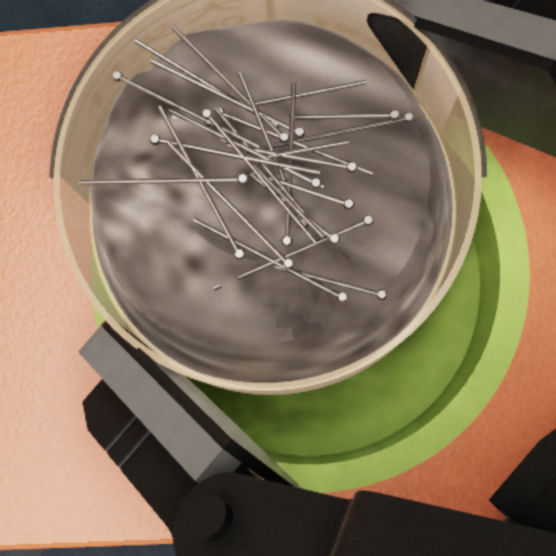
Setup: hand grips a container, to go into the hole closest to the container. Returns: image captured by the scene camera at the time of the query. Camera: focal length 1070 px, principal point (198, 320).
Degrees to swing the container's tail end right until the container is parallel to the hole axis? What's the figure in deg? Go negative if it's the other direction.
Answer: 0

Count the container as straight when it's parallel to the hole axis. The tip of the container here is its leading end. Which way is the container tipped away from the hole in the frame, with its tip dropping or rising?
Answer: dropping

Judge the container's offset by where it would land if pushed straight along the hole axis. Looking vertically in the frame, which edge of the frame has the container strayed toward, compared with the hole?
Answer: The top edge

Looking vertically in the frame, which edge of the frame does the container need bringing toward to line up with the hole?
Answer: The bottom edge

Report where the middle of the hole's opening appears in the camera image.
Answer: (305, 273)

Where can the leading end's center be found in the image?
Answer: (269, 210)

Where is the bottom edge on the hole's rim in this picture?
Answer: (307, 464)

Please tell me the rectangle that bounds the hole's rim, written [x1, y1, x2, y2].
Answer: [119, 86, 499, 464]

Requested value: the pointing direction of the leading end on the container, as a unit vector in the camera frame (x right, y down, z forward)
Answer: [0.10, 0.09, 0.99]

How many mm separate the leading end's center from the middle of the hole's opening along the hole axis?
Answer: Can't tell exactly when looking along the axis: probably 0 to 8 mm. A side view would help.

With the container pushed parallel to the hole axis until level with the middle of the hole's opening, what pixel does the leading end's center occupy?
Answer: (270, 215)

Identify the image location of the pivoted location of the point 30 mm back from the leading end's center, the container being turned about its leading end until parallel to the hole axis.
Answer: (261, 174)

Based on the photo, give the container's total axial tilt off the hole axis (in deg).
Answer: 2°
